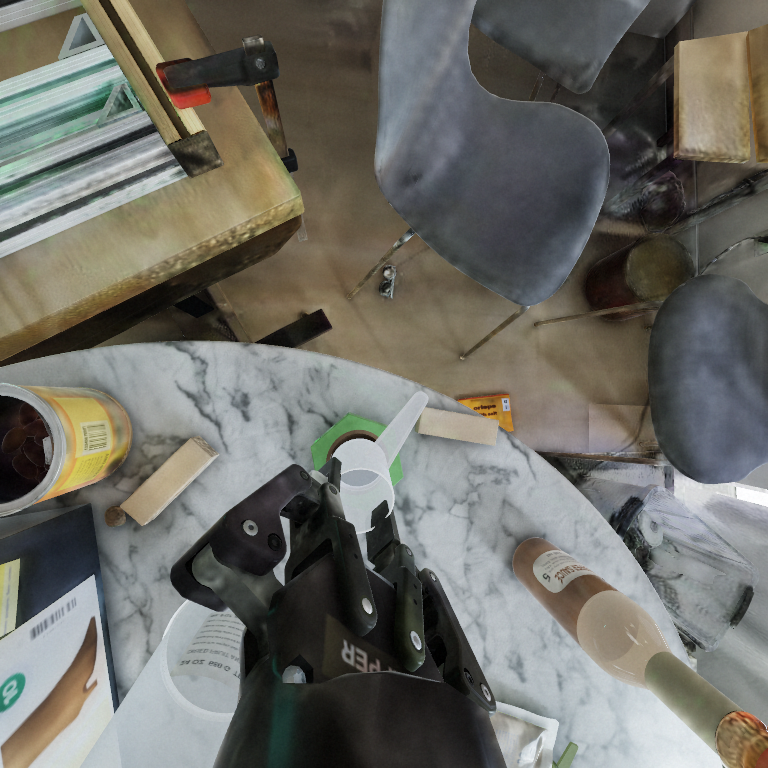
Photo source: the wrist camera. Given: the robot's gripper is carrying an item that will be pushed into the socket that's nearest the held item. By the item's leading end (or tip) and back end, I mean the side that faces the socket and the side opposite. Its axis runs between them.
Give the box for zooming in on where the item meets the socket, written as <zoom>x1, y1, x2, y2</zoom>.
<zoom>290, 410, 420, 540</zoom>
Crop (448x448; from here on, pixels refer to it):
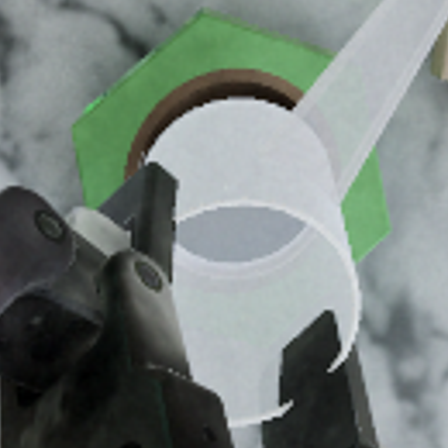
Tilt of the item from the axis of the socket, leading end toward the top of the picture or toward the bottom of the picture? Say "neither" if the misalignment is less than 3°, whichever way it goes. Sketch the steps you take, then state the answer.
Leading end at [236, 185]
30 mm back along its center line: [237, 259]
If it were straight, that would be at [240, 219]
The difference has a component of 41.7 px toward the bottom of the picture
At about 5.03 px/mm, that's 41.7 / 5.03 = 8.3 mm
Its back end leans asin(8.3 / 30) = 16° that way, so its leading end points toward the top of the picture
Answer: Up
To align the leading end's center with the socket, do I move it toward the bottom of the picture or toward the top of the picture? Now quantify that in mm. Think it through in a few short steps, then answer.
Leading end at [236, 185], socket at [233, 180]
Gap along the axis ≈ 7.6 mm
Pushed straight in, it lands at [235, 178]
Its miss has a component of 1.5 px toward the top of the picture
Scale that way ≈ 4.22 px/mm
Offset = 1.5 / 4.22 = 0.4 mm
Answer: Down, 0.4 mm
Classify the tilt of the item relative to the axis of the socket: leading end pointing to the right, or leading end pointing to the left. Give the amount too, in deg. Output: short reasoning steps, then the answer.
Leading end at [236, 185]
30 mm back along its center line: [237, 259]
If it were straight, that would be at [240, 219]
The difference has a component of 2.7 px to the left
At about 4.96 px/mm, that's 2.7 / 4.96 = 0.5 mm
Its back end leans asin(0.5 / 30) = 1° that way, so its leading end points to the right
Answer: Right, 1°
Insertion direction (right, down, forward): [-0.12, 0.05, 0.99]
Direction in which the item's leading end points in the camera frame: [-0.09, -0.23, 0.97]
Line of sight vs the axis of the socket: 12°
